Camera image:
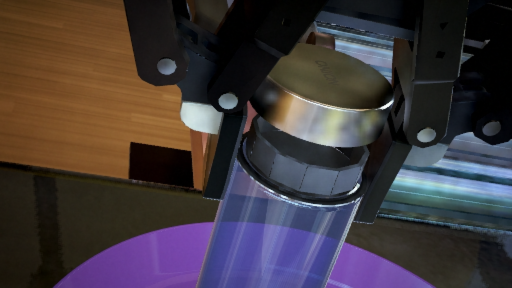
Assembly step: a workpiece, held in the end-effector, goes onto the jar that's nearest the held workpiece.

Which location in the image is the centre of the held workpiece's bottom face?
[315, 109]

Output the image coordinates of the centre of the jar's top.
[311, 135]

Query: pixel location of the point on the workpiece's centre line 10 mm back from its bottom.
[324, 80]

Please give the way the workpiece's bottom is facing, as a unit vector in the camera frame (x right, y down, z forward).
[-0.24, 0.83, 0.50]

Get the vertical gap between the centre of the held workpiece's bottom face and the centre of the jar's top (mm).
6.5 mm

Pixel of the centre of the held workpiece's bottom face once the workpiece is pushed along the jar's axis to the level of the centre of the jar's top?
[309, 126]

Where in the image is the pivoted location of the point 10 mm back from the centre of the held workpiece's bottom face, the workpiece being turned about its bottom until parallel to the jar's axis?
[324, 81]

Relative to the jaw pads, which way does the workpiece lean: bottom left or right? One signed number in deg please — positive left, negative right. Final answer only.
0

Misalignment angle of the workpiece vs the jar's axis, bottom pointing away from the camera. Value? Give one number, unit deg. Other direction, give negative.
0

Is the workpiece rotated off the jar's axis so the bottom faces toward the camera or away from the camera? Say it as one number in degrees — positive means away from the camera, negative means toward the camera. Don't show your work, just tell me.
0

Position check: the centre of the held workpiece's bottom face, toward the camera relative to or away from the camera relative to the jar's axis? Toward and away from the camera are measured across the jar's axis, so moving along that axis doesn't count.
Away

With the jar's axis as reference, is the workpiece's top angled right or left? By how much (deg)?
Left, 1°

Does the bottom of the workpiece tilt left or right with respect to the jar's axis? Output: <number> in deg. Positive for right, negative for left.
1

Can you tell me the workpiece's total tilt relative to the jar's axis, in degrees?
1°

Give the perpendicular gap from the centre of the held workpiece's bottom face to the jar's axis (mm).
5.5 mm
